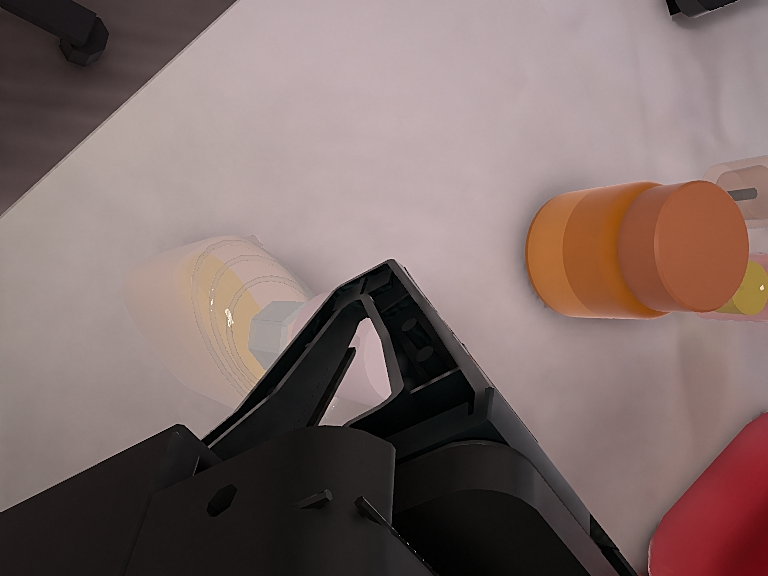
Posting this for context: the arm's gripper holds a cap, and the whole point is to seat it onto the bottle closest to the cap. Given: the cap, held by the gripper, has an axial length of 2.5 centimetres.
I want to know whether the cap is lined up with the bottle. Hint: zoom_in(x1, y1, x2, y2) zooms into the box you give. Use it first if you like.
zoom_in(220, 250, 400, 430)
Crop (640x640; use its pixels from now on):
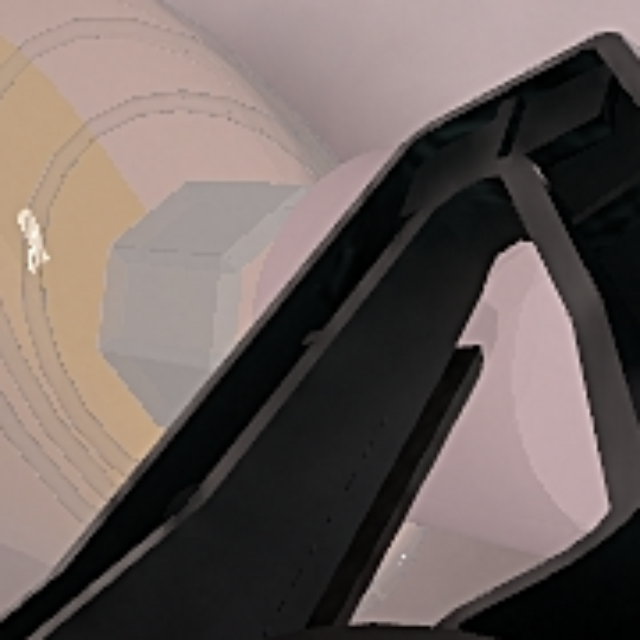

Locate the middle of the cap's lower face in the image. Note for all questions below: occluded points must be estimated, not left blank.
(410,329)

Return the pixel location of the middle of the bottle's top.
(341,323)

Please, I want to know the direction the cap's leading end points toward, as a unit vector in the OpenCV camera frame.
[-0.61, -0.02, 0.80]

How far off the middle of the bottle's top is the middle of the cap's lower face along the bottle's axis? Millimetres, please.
4.2 mm

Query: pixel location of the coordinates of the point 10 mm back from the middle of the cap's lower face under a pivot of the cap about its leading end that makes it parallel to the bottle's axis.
(486,339)

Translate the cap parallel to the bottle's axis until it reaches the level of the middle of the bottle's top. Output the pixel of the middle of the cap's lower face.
(381,325)

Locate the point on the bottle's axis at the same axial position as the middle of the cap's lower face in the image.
(370,327)

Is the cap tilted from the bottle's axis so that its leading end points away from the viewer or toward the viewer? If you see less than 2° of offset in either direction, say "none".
Toward

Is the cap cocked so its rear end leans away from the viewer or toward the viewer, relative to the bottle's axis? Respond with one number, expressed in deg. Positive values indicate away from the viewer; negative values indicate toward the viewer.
10

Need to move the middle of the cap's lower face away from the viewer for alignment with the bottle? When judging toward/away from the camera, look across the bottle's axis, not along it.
No

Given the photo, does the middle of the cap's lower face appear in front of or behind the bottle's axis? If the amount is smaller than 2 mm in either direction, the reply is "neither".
Behind

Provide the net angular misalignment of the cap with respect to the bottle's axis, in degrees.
10
